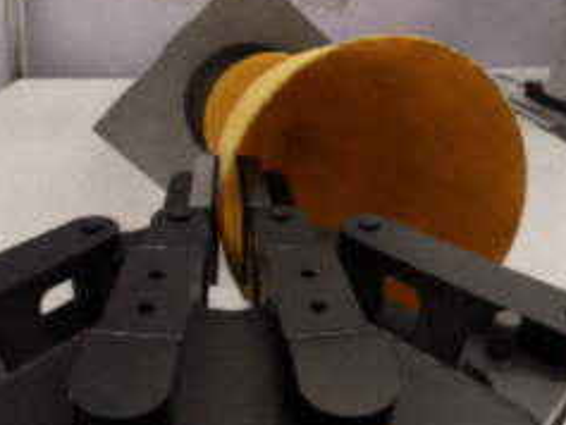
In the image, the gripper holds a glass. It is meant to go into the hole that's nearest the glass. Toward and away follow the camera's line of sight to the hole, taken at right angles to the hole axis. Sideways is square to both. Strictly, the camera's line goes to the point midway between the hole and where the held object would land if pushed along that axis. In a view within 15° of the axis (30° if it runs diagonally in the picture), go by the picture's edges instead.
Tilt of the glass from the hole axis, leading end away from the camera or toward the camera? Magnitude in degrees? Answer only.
9° away

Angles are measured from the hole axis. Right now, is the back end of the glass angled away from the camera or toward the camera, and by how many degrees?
Toward the camera, 9 degrees

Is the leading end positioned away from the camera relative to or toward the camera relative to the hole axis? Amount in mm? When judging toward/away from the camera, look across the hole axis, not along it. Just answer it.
5.7 mm away

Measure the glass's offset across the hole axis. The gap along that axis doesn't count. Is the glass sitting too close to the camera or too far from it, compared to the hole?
Too far

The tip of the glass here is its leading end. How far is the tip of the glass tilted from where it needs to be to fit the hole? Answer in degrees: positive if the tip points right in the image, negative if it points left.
-5°

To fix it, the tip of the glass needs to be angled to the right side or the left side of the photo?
It needs to be angled to the right side.

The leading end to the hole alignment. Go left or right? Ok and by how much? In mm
9.8 mm left
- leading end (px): (273, 122)
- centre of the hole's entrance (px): (247, 106)
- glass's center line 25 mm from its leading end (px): (282, 128)
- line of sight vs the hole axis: 17°
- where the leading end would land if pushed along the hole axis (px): (265, 108)
